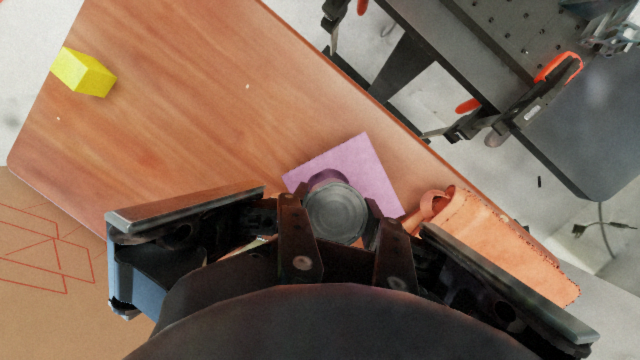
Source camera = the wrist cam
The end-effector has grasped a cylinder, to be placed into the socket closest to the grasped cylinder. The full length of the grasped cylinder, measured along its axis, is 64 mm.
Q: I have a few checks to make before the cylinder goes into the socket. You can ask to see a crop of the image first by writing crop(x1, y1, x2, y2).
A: crop(270, 150, 380, 260)
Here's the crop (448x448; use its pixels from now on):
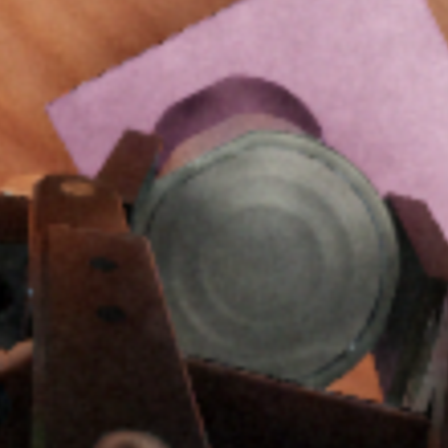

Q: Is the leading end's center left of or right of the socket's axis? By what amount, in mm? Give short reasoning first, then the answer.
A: Leading end at (248, 204), socket at (237, 166)
Gap along the axis ≈ 6.9 mm
Pushed straight in, it lands at (248, 197)
Its miss has a component of 11.5 px right
Scale that way ≈ 4.18 px/mm
Offset = 11.5 / 4.18 = 2.8 mm
Final answer: 2.8 mm right

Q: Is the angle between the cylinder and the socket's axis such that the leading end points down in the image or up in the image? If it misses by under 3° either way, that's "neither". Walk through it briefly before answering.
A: Leading end at (248, 204)
50 mm back along its center line: (258, 249)
If it were straight, that would be at (247, 281)
The difference has a component of 31.0 px up in the image
At about 5.56 px/mm, that's 31.0 / 5.56 = 5.6 mm
Its tail end leans asin(5.6 / 50) = 6° that way, so its leading end points down in the image
Final answer: Down

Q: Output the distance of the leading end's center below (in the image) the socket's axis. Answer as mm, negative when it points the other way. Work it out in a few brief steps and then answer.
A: Leading end at (248, 204), socket at (237, 166)
Gap along the axis ≈ 6.9 mm
Pushed straight in, it lands at (248, 197)
Its miss has a component of 30.7 px down in the image
Scale that way ≈ 4.06 px/mm
Offset = 30.7 / 4.06 = 7.6 mm
Final answer: 7.6

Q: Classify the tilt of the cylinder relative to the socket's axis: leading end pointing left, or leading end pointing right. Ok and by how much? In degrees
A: 2° left

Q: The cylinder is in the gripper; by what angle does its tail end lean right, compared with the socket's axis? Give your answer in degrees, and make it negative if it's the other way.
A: 2
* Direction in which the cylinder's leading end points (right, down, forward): [0.02, -0.06, 1.00]
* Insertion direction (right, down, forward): [0.05, -0.17, 0.98]
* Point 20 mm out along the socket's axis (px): (235, 186)
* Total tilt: 7°
